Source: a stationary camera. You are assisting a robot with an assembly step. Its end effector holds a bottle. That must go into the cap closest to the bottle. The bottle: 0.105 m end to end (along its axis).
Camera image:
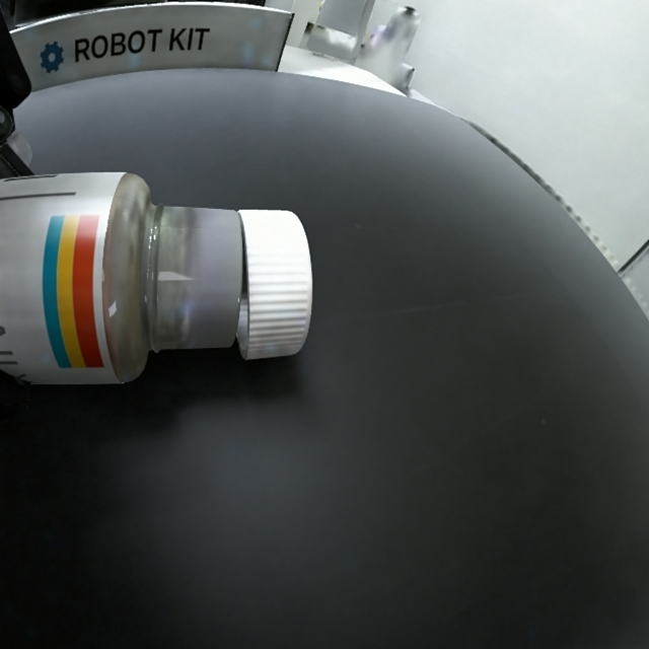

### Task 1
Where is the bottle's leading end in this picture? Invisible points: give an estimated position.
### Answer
(227, 278)
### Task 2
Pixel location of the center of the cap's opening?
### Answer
(238, 285)
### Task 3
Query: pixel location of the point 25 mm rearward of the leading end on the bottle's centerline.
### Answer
(130, 277)
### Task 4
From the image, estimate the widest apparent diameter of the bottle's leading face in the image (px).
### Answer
137
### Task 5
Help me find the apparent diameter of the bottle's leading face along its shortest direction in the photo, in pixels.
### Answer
24
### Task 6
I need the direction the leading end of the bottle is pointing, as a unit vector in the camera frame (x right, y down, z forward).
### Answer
[0.89, -0.02, 0.45]
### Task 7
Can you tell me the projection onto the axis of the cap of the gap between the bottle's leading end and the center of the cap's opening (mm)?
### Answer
3.0
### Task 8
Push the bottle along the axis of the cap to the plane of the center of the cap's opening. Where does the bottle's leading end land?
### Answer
(239, 278)
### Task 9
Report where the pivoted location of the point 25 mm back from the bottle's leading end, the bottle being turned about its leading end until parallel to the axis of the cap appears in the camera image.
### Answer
(131, 285)
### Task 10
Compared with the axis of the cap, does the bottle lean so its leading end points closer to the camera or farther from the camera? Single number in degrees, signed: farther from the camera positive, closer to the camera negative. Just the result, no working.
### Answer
5.1
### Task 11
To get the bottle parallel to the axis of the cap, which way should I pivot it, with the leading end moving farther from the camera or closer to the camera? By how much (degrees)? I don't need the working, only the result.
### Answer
5.1 deg closer
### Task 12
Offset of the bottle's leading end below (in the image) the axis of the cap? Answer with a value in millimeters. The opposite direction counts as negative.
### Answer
-1.8
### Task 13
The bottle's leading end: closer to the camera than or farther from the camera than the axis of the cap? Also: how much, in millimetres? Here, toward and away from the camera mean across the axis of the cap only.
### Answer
Unclear from this view: probably between 8.0 mm closer and 2.0 mm farther. I'd look again from closer, or from another side.
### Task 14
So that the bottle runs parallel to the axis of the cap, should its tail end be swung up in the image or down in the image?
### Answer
down
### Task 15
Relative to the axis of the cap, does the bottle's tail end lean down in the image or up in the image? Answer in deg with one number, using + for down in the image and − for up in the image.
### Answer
-4.1
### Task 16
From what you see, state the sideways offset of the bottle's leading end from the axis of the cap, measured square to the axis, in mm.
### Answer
4.0
